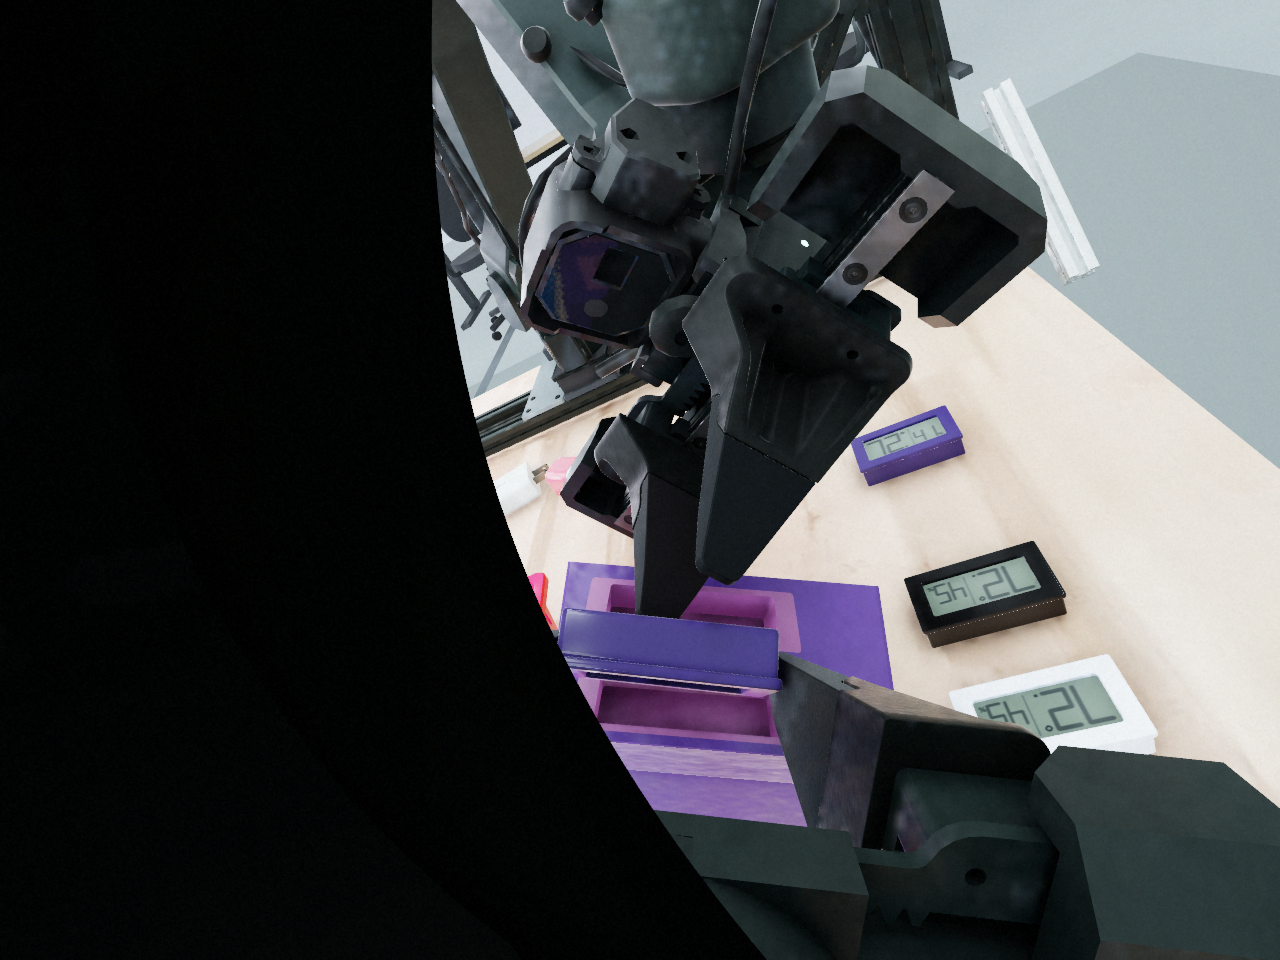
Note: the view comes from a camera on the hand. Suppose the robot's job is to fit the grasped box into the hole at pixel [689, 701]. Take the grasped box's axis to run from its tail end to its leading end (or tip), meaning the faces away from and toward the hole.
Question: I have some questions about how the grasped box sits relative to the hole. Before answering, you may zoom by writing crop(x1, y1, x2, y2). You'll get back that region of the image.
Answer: crop(430, 430, 870, 870)
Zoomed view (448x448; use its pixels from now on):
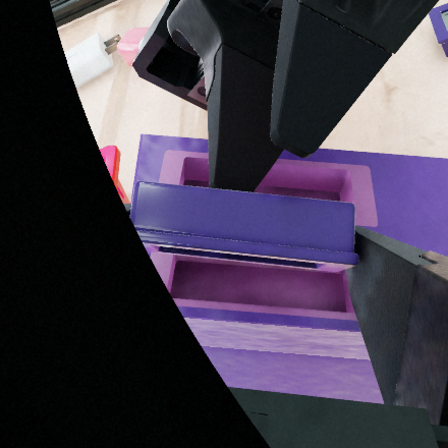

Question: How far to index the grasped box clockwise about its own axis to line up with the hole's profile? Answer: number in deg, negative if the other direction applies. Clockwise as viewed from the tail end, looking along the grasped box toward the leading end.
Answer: -2

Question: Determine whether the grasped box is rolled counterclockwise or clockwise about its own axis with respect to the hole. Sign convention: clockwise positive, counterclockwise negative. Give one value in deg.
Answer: +2

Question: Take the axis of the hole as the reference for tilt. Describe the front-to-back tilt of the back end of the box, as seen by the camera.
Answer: Leaning toward the camera

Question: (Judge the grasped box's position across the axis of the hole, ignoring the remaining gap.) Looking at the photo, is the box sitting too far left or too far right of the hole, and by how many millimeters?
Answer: Too far left, 10.4 mm

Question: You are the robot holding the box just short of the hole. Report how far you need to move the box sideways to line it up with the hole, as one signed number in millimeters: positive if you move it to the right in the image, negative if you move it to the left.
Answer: +10.4 mm

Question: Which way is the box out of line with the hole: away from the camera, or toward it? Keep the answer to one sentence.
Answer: It is out of line away from the camera.

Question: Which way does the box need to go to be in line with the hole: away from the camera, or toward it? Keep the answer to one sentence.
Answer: It needs to go toward the camera.
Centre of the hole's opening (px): (264, 276)
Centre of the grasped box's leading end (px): (239, 235)
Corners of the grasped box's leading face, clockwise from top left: (144, 199), (338, 219), (336, 272), (137, 250)
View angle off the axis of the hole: 17°
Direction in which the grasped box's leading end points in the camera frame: [0.01, 0.36, 0.93]
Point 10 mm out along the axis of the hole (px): (267, 267)
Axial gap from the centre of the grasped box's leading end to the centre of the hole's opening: 24.2 mm
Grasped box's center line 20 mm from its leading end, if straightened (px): (244, 209)
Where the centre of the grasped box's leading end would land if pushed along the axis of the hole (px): (233, 260)
